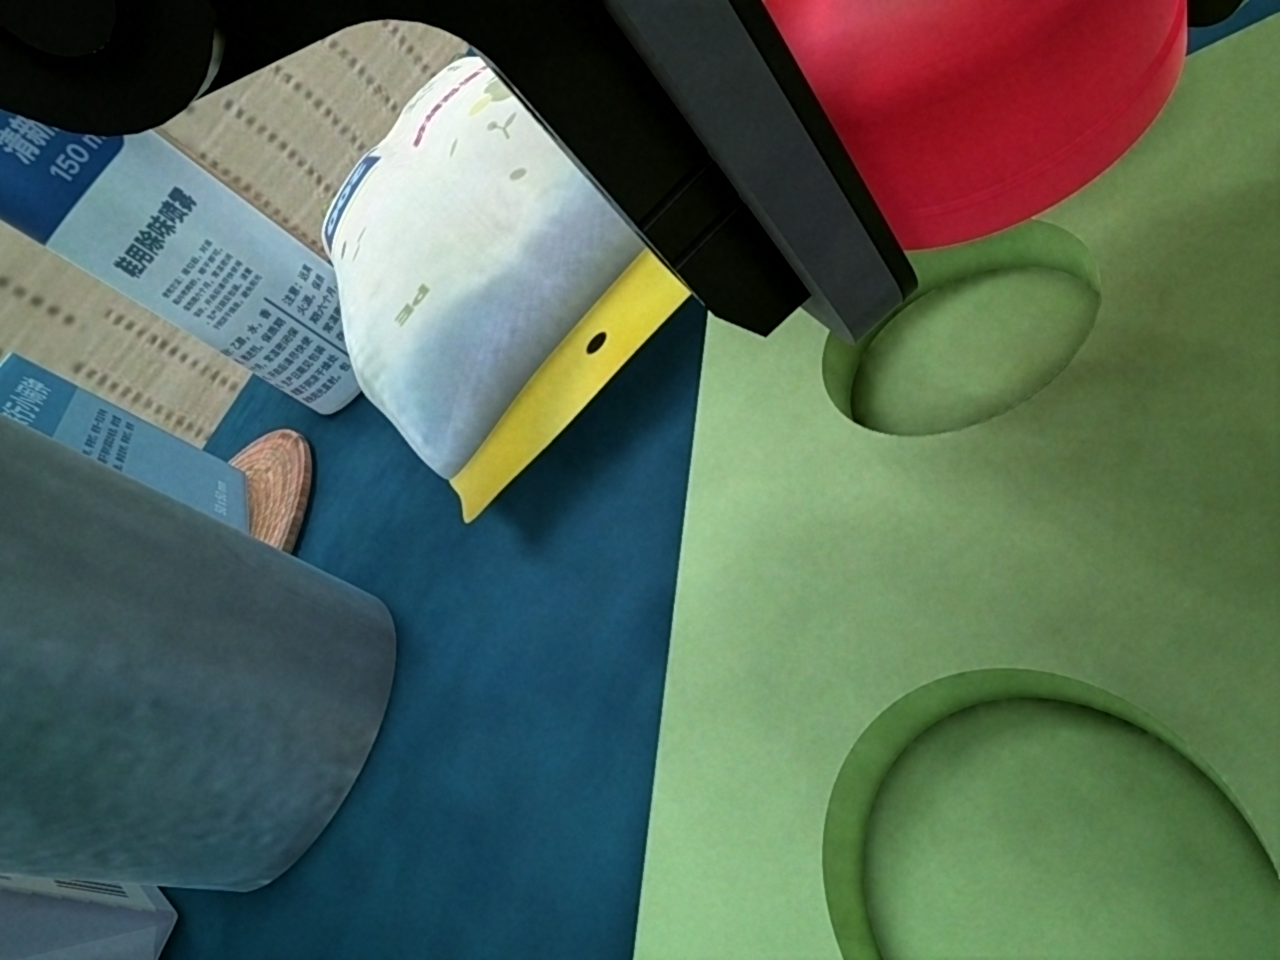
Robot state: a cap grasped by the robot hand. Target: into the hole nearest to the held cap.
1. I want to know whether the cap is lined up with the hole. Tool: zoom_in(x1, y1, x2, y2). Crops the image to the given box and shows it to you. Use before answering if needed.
zoom_in(560, 0, 1280, 720)
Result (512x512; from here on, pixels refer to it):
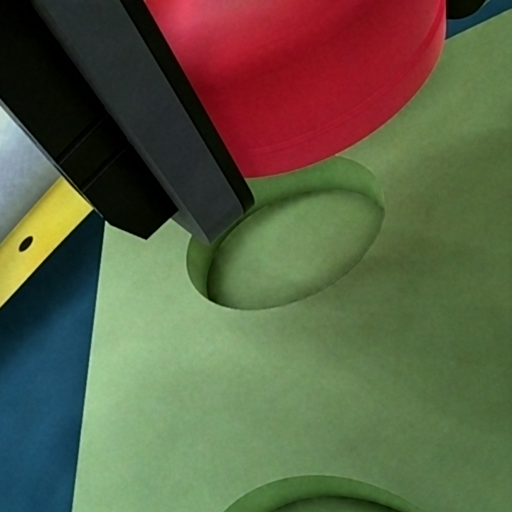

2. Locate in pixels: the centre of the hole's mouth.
x=273, y=229

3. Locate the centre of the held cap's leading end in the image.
x=289, y=77

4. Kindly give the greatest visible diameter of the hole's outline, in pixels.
213 px

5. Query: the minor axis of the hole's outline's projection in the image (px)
135 px

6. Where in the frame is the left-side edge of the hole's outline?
x=187, y=271

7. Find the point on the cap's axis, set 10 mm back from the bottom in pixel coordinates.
x=269, y=5

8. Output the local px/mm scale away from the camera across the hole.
4.1

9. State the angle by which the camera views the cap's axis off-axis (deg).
51.7°

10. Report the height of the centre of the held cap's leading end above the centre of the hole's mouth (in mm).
26.3 mm

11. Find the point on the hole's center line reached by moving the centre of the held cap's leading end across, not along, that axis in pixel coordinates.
x=208, y=111

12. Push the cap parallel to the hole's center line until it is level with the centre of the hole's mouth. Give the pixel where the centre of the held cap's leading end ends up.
x=344, y=214

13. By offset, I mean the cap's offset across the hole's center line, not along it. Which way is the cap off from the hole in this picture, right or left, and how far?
Right, 10.1 mm

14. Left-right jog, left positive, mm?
10.1 mm

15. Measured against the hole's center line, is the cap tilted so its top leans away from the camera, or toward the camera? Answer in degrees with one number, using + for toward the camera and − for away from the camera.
6.3

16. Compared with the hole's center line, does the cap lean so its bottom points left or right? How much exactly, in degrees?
left, 3.5°

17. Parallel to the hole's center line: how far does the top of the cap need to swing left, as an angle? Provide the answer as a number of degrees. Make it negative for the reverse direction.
3.5

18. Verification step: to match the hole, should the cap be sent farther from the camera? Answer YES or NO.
YES

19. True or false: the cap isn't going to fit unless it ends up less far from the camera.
False
